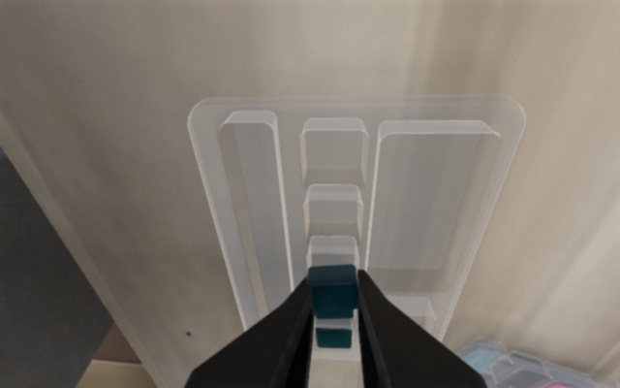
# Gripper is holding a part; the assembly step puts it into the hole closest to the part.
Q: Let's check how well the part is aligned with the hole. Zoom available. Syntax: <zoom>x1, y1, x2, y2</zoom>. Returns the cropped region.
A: <zoom>280, 220, 380, 320</zoom>
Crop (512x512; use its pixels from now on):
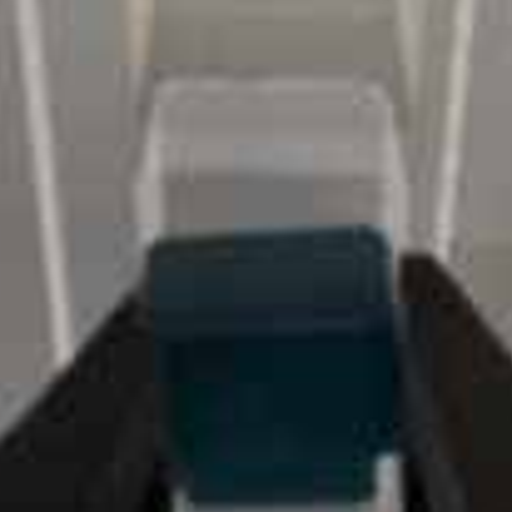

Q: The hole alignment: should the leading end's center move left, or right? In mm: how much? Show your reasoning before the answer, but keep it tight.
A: Leading end at (276, 296), hole at (270, 269)
Gap along the axis ≈ 1.2 mm
Pushed straight in, it lands at (276, 285)
Its miss has a component of 5.9 px right
Scale that way ≈ 11.83 px/mm
Offset = 5.9 / 11.83 = 0.5 mm
Final answer: Left, 0.5 mm

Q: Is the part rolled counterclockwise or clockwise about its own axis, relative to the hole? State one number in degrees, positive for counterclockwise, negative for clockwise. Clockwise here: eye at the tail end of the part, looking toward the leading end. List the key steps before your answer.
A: Across its leading end, its midline runs from (158, 301) to (397, 290)
Matched to the hole, that would run from (157, 292) to (397, 299)
So it's rolled about 7° counterclockwise
Final answer: 7

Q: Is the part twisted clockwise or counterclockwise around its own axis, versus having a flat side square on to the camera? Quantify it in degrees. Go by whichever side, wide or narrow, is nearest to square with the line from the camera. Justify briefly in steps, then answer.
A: Across its leading end, its midline runs from (158, 301) to (397, 290)
Square to the camera, that would run from (157, 293) to (397, 298)
So it's rolled about 6° counterclockwise
Final answer: Counterclockwise, 6°

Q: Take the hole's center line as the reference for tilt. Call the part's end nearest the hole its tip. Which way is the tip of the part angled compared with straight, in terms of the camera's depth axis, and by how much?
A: Toward the camera, 2°

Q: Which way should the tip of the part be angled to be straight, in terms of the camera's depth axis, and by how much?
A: Away from the camera, 2°

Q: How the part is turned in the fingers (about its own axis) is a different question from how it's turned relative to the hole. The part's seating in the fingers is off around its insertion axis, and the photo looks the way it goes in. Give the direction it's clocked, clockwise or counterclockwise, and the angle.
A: counterclockwise, 5°
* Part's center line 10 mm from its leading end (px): (276, 399)
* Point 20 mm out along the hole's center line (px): (269, 480)
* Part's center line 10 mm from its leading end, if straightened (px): (276, 396)
